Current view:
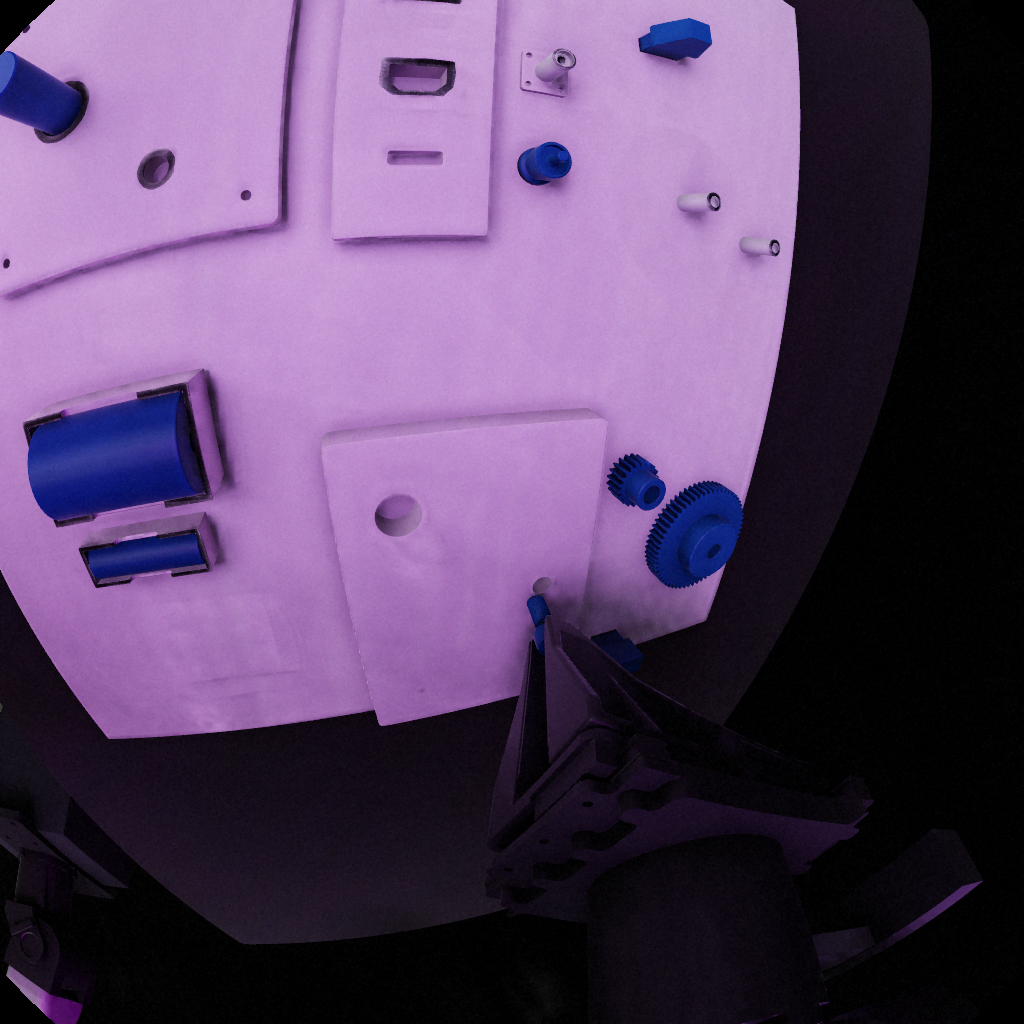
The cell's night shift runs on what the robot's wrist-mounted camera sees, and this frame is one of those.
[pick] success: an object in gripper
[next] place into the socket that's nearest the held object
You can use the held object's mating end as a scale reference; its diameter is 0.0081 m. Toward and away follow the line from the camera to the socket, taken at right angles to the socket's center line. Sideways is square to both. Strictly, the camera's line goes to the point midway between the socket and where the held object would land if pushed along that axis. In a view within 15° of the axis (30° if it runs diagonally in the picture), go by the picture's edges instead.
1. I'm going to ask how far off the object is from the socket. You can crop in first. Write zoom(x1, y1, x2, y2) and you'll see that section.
zoom(490, 550, 590, 650)
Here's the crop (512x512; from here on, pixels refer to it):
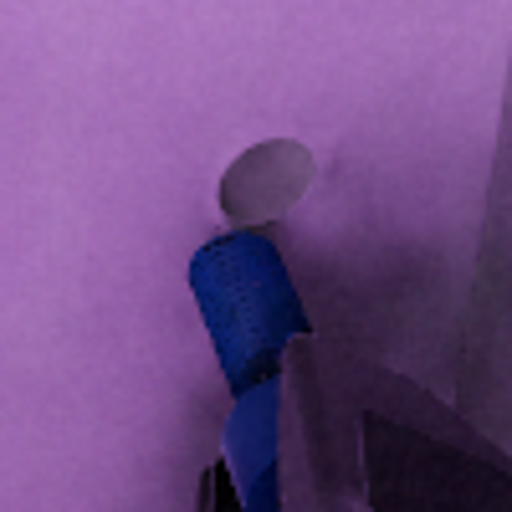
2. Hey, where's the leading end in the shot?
(233, 265)
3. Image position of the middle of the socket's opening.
(267, 182)
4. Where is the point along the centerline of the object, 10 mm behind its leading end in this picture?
(263, 340)
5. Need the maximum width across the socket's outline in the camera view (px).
104 px
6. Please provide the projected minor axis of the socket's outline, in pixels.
72 px
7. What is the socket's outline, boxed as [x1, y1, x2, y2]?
[219, 140, 314, 223]
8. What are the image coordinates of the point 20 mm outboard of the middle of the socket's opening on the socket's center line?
(365, 328)
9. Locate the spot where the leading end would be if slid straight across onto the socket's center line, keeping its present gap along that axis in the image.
(283, 205)
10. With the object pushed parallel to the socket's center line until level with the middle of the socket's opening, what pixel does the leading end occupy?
(218, 241)
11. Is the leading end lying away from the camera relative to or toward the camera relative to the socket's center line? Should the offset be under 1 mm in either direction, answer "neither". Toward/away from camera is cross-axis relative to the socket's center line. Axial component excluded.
away
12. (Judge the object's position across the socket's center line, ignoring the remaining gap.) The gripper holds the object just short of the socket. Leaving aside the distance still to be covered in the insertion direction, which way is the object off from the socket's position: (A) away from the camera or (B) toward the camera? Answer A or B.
A
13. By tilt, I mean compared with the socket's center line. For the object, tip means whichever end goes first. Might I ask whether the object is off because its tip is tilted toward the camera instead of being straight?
No
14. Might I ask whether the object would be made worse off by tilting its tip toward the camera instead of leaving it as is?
No
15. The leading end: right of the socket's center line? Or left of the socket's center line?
left
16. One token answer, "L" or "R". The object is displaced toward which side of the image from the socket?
L
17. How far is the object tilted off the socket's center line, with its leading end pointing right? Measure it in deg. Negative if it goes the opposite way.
7
